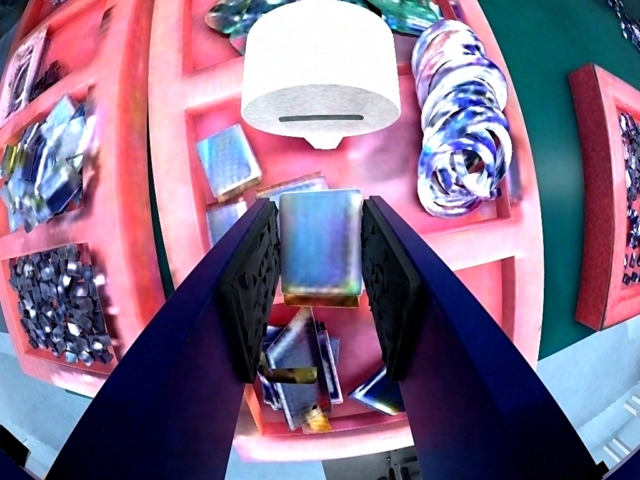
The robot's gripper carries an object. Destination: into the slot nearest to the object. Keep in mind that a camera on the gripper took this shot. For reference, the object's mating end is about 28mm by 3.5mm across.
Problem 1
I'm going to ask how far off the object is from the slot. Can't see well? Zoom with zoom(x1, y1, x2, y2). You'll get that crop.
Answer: zoom(180, 60, 500, 380)
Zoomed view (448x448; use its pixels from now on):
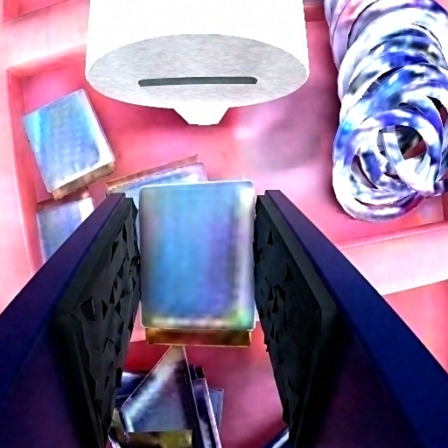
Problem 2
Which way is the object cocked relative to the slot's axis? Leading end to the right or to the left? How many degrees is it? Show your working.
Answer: Leading end at [197, 180]
30 mm back along its center line: [199, 305]
If it were straight, that would be at [198, 305]
The difference has a component of 0.7 px to the right
At about 4.13 px/mm, that's 0.7 / 4.13 = 0.2 mm
Its tail end leans asin(0.2 / 30) = 0° that way
Answer: 0°
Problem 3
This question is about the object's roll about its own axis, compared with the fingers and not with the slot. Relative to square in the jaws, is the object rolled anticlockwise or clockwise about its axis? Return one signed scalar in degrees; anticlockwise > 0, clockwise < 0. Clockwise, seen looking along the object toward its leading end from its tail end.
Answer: 2
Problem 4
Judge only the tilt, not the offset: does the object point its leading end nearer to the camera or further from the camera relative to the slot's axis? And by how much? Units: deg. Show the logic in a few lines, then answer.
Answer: Leading end at [197, 180]
30 mm back along its center line: [199, 305]
If it were straight, that would be at [198, 305]
The difference has a component of 0.2 px nearer to the camera
At about 0.94 px/mm, that's 0.2 / 0.94 = 0.2 mm
Its tail end leans asin(0.2 / 30) = 0° that way
Answer: 0°
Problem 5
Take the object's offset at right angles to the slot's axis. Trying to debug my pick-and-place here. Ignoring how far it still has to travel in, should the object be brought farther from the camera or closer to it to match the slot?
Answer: Farther
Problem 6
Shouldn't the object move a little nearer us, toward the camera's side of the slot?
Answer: No
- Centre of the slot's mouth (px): [197, 80]
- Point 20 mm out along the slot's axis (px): [198, 157]
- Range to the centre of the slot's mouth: 10.1 cm
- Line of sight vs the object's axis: 85°
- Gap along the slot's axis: 25.8 mm
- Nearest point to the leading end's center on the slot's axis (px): [198, 181]
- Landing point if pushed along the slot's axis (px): [196, 76]
